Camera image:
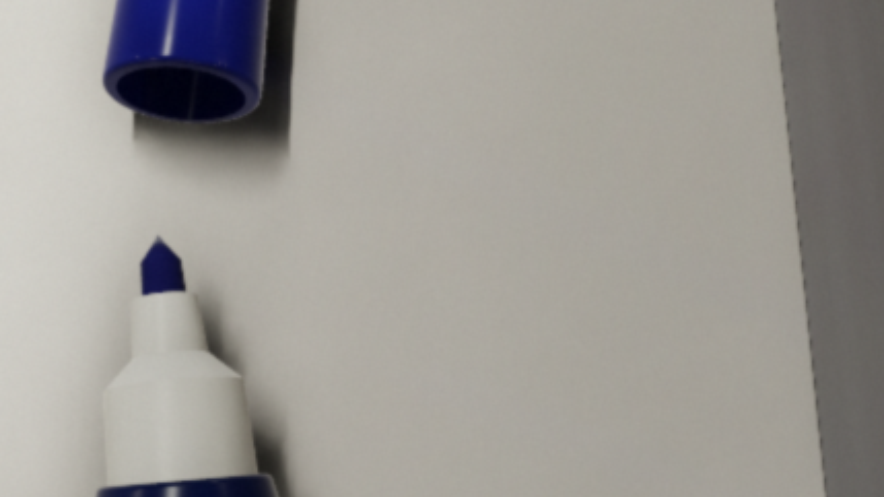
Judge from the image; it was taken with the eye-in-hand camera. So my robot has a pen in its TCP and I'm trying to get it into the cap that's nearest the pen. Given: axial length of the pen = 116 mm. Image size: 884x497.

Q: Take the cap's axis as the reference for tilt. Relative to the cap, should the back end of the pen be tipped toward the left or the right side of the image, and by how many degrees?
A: Toward the left side, 13 degrees
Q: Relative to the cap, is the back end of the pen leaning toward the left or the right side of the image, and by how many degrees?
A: Toward the right side, 13 degrees
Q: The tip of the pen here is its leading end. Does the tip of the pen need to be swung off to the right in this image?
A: Yes.
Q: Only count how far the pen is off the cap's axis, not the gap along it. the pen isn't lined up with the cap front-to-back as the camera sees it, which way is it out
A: forward, toward the camera
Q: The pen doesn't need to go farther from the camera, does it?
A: Yes, it does.
